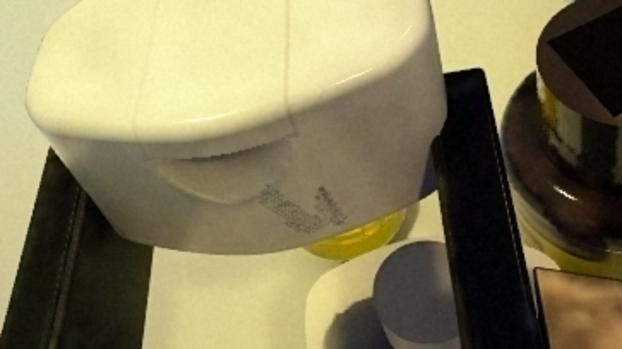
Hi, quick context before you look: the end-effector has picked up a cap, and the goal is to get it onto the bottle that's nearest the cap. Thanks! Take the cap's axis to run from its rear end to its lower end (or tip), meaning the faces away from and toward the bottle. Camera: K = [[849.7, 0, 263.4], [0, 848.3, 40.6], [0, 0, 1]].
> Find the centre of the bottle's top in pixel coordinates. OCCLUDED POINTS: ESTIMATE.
(426, 289)
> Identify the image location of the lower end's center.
(273, 151)
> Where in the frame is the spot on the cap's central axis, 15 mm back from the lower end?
(238, 73)
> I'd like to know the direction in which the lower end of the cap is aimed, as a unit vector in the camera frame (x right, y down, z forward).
[0.28, 0.70, 0.66]
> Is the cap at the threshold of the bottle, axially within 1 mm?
No
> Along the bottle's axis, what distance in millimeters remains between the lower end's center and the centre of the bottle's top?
46 mm
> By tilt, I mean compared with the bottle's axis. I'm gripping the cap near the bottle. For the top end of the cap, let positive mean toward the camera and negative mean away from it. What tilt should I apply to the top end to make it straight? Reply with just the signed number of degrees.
4
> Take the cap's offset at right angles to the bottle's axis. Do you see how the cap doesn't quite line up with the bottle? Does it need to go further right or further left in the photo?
It needs to go further right.
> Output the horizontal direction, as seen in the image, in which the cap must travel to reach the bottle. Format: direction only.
right
